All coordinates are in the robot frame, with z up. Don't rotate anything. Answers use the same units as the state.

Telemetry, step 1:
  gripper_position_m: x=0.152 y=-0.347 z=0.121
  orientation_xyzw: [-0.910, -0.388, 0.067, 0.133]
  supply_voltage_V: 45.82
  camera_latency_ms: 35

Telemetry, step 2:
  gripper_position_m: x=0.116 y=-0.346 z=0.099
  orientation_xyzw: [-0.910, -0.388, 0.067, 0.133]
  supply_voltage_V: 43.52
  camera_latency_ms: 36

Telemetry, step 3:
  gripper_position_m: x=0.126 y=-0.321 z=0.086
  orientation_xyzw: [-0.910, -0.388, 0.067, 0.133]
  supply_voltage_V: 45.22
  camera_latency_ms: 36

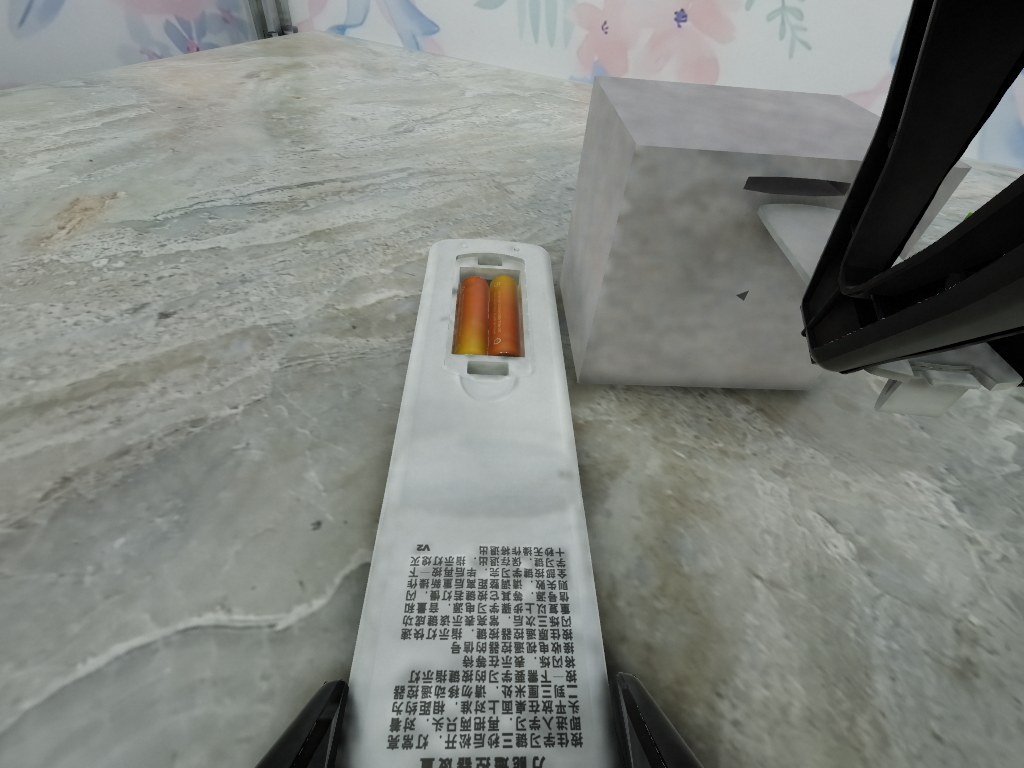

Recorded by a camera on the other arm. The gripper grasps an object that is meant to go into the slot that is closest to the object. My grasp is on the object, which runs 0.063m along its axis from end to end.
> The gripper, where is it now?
x=0.126 y=-0.321 z=0.086
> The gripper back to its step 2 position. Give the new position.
x=0.116 y=-0.346 z=0.099
